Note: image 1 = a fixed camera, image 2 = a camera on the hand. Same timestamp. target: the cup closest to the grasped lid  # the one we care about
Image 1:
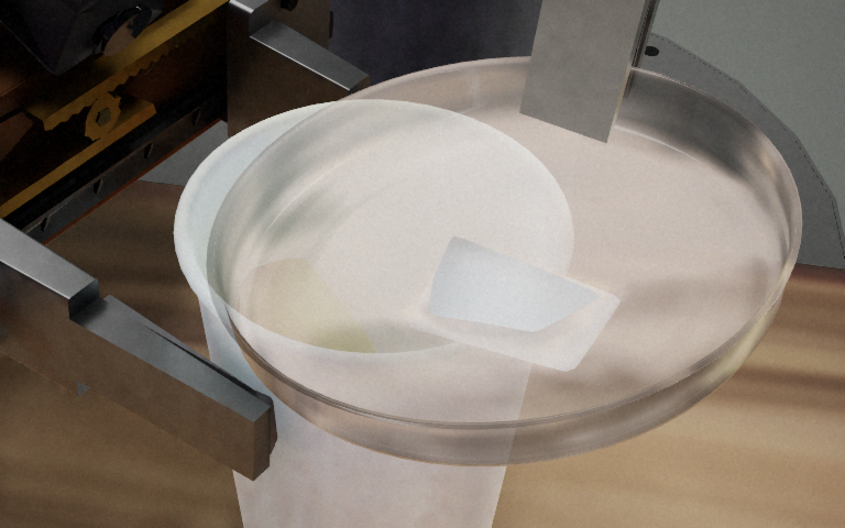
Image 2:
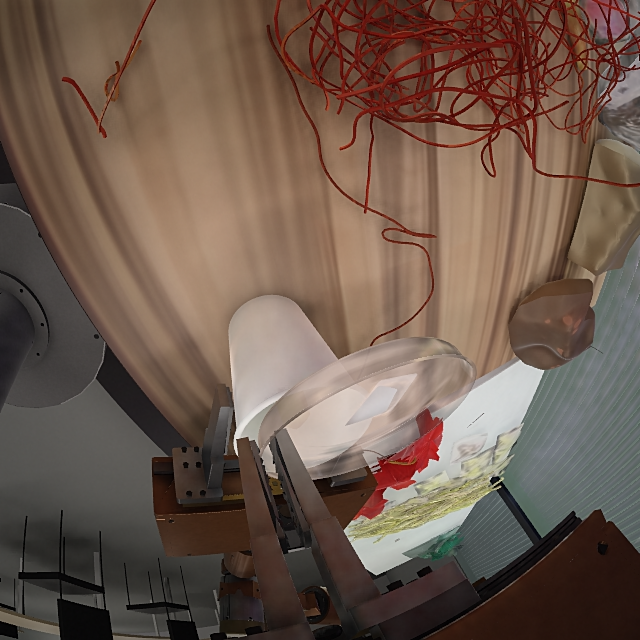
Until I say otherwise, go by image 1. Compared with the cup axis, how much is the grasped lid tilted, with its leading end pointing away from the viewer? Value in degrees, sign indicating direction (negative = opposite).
-3

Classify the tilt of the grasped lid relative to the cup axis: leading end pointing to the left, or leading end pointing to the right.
right

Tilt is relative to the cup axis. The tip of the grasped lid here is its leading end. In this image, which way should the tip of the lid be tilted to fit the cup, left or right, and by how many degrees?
Left, 9 degrees

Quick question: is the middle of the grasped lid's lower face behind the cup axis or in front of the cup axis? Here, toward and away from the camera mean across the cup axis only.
in front
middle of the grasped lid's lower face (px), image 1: [504, 271]
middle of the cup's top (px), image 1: [375, 217]
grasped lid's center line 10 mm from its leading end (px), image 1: [499, 222]
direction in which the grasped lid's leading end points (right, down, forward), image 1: [0.12, 0.77, 0.63]
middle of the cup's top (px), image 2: [307, 435]
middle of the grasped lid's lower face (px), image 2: [363, 409]
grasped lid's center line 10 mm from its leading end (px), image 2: [373, 430]
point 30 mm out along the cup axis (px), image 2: [330, 488]
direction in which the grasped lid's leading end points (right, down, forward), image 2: [-0.32, -0.69, 0.65]
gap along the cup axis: 14.1 mm
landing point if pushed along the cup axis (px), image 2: [350, 385]
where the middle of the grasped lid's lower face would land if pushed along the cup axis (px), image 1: [498, 333]
